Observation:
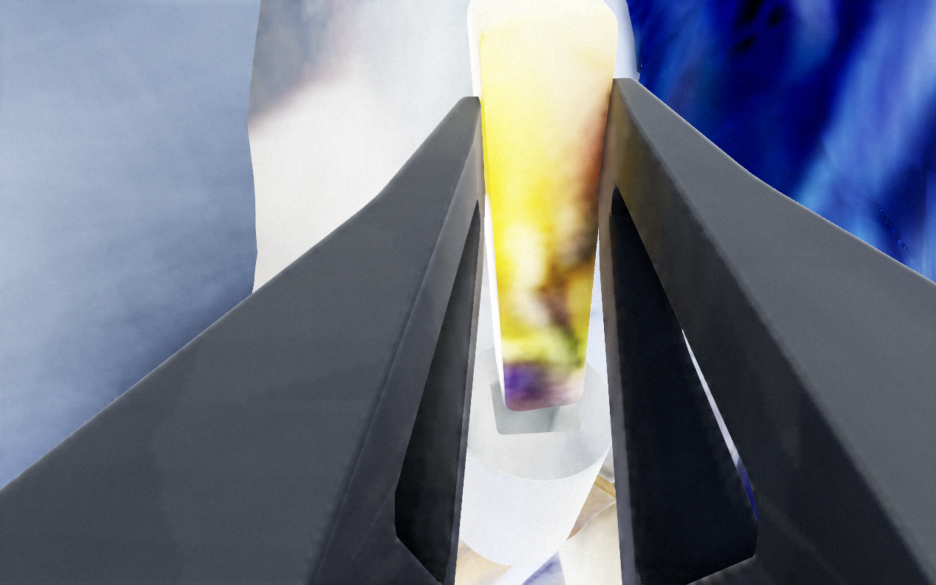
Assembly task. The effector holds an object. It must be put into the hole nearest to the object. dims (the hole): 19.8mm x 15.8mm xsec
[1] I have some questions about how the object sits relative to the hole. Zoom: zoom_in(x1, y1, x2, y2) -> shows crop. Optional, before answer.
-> zoom_in(350, 130, 680, 460)
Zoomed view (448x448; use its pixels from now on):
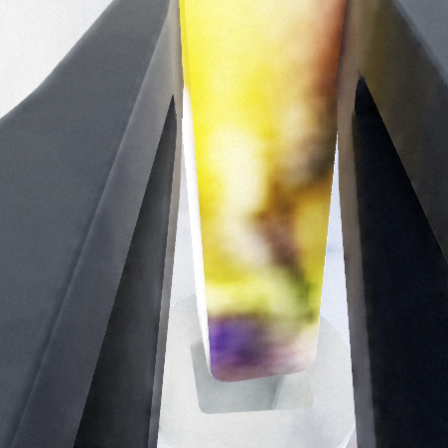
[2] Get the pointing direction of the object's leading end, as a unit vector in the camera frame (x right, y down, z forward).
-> [0.09, 0.71, 0.70]
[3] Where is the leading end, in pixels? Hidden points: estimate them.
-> (255, 347)
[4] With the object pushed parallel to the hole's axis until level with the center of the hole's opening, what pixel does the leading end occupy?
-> (252, 360)
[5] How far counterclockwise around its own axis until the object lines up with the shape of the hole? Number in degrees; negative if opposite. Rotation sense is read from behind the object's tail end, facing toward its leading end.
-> -1
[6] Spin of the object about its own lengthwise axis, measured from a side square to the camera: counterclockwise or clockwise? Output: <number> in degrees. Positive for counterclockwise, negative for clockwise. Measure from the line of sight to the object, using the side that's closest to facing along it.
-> 11
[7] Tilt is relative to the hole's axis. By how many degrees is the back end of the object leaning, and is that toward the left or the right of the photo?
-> 8°, toward the left.
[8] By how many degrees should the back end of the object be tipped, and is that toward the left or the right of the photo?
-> 8°, toward the right.
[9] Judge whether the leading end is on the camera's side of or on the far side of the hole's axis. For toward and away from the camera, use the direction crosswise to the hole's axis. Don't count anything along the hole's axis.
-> far side
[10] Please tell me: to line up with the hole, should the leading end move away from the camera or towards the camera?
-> towards
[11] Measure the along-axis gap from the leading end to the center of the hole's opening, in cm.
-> 0.42 cm
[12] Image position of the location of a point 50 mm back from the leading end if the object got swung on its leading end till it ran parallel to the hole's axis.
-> (311, 117)
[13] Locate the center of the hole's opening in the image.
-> (250, 370)
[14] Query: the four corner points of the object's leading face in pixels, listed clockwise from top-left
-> (203, 321), (292, 309), (311, 374), (215, 387)
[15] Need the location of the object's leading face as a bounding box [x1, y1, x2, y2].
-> [203, 309, 311, 387]
